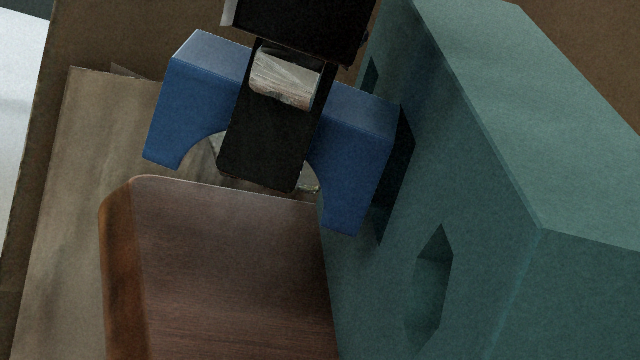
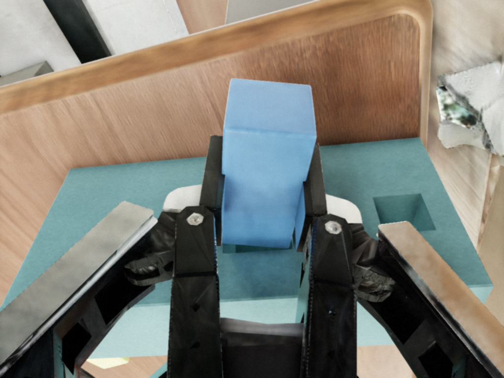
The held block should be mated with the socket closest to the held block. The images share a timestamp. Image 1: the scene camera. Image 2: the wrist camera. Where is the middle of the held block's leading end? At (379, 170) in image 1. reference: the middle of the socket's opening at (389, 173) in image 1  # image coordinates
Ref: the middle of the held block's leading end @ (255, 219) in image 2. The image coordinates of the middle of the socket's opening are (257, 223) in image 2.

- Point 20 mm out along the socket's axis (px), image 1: (318, 155)
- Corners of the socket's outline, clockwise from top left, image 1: (400, 102), (416, 143), (378, 247), (366, 199)
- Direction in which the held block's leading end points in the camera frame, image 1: [0.94, 0.35, 0.02]
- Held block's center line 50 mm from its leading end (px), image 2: (267, 128)
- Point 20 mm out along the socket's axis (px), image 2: (252, 191)
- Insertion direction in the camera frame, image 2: [0.12, 0.71, 0.69]
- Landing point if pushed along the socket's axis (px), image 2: (256, 223)
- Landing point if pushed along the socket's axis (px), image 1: (389, 173)

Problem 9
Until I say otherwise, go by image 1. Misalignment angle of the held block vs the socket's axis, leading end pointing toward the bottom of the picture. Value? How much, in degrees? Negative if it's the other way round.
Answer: 6

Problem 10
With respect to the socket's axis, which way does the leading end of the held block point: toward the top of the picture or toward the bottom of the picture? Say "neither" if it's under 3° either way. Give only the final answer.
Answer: Down

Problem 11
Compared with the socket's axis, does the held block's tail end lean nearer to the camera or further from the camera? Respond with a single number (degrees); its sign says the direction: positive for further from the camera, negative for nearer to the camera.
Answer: 9

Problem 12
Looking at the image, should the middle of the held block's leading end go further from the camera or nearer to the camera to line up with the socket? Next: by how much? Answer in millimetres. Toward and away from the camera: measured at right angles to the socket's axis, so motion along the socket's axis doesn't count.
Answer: Further, 0.4 mm

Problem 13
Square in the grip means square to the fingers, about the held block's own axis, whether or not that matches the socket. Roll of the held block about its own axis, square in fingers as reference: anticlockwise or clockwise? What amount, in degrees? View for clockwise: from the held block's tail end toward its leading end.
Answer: Clockwise, 1°
